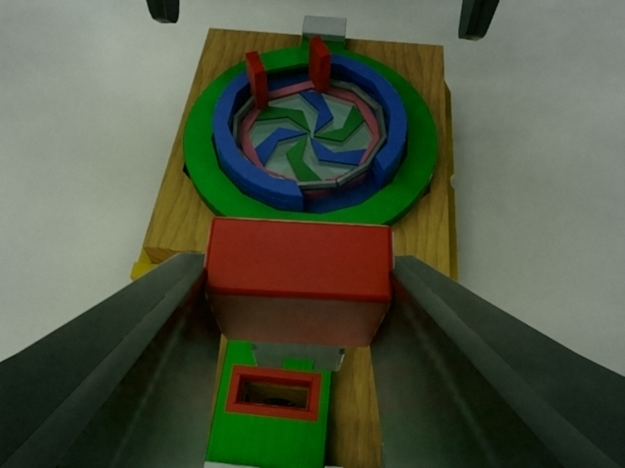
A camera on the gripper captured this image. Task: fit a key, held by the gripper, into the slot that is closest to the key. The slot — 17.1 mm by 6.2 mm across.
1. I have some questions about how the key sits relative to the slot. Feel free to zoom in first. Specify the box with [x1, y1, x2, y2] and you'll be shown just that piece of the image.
[120, 158, 430, 468]
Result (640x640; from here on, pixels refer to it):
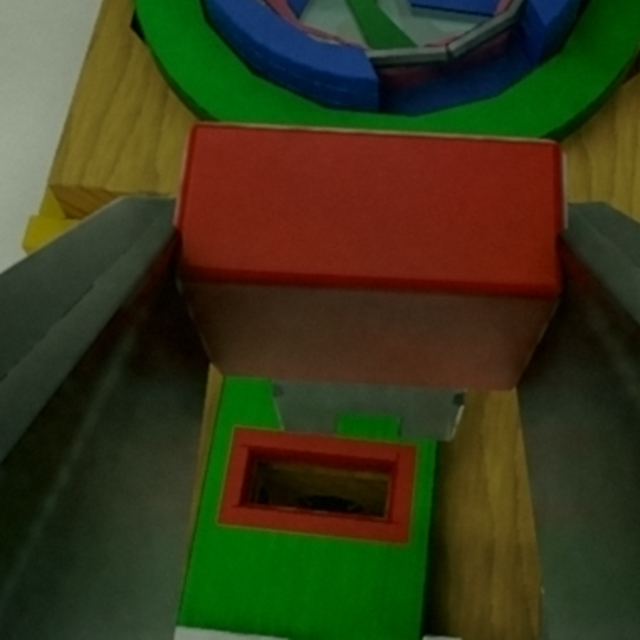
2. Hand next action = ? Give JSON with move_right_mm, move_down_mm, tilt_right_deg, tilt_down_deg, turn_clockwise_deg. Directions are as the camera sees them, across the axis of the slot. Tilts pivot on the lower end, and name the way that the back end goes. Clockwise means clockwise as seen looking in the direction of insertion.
{"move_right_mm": -6.5, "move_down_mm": -1.3, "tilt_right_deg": -1, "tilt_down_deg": -4, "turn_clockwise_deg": 3}
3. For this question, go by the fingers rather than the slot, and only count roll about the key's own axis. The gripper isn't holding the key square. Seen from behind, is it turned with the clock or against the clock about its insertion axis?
It's turned with the clock.
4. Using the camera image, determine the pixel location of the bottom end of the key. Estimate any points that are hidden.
x=368, y=419
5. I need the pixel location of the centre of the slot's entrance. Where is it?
x=318, y=483
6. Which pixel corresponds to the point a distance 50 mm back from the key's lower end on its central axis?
x=372, y=217
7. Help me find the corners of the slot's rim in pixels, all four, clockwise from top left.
x=252, y=449, x=393, y=464, x=388, y=519, x=242, y=503
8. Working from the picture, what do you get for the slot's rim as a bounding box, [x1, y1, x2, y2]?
[242, 449, 393, 519]
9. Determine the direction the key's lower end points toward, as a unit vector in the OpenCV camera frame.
[-0.03, 0.44, 0.90]
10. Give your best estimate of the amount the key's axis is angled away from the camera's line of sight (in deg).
13°
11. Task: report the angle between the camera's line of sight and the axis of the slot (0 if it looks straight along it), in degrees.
15°
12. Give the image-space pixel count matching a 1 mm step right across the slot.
8.3
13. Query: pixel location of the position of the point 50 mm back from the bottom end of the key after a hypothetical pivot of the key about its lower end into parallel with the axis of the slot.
x=354, y=159
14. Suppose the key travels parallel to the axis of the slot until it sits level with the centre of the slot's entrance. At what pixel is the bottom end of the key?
x=372, y=495
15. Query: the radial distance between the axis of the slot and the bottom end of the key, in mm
7 mm
